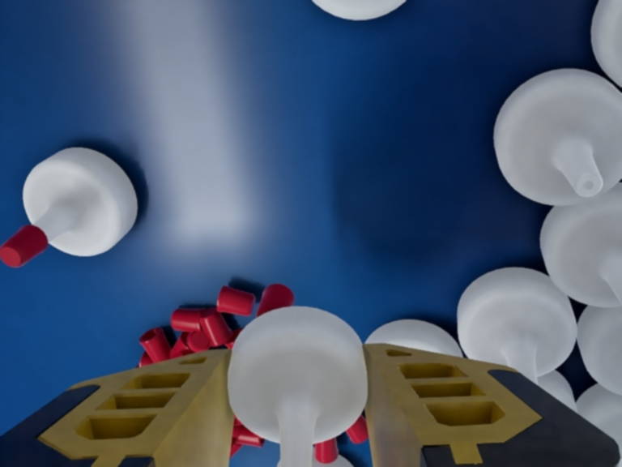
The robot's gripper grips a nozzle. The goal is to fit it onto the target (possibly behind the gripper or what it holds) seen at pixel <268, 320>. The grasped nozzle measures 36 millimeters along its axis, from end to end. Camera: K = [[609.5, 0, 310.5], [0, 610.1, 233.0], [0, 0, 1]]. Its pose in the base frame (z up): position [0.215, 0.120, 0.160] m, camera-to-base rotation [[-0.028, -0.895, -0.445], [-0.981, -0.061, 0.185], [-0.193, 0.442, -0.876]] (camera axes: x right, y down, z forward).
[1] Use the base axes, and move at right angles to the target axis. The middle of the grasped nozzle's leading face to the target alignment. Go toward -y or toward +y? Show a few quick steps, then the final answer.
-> Move to the right ≈ -10.4 mm, along [-0.34, -0.94, 0.00]
Move further from the camera ≈ -3.8 mm, along [-0.94, 0.34, 0.00]
y: -10.4 × -0.94 + -3.8 × 0.34 = 8.5 mm
So: +y
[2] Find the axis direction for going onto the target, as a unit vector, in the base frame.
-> [0.00, 0.00, -1.00]
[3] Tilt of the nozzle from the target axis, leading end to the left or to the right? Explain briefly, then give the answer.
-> Leading end at (298,362)
30 mm back along its center line: (296,459)
If it were straight, that would be at (265,459)
The difference has a component of 28.2 px to the right
At about 5.14 px/mm, that's 28.2 / 5.14 = 5.5 mm
Its back end leans asin(5.5 / 30) = 11° that way, so its leading end points to the left
So: Left
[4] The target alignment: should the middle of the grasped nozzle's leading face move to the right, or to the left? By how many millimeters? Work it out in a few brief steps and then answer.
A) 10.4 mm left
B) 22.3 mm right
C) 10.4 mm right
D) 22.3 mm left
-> Leading end at (298,362), target at (268,320)
Gap along the axis ≈ 6.1 mm
Pushed straight on, it lands at (303,347)
Its miss has a component of 42.2 px to the right
Scale that way ≈ 4.07 px/mm
Offset = 42.2 / 4.07 = 10.4 mm
So: A
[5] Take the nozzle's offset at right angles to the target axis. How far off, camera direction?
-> 3.8 mm too far from the camera.
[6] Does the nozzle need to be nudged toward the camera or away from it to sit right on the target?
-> Toward it
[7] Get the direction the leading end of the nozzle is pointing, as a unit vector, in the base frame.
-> [-0.01, 0.20, -0.98]
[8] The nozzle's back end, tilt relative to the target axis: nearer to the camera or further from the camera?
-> Nearer
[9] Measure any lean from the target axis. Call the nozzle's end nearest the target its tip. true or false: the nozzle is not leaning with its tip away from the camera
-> false
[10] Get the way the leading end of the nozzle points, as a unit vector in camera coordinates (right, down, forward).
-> [0.00, -0.44, 0.90]
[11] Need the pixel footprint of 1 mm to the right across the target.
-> 4.1
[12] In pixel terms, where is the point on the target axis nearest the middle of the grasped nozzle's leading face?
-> (262,335)
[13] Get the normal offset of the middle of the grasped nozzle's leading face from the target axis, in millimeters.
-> 11.0 mm
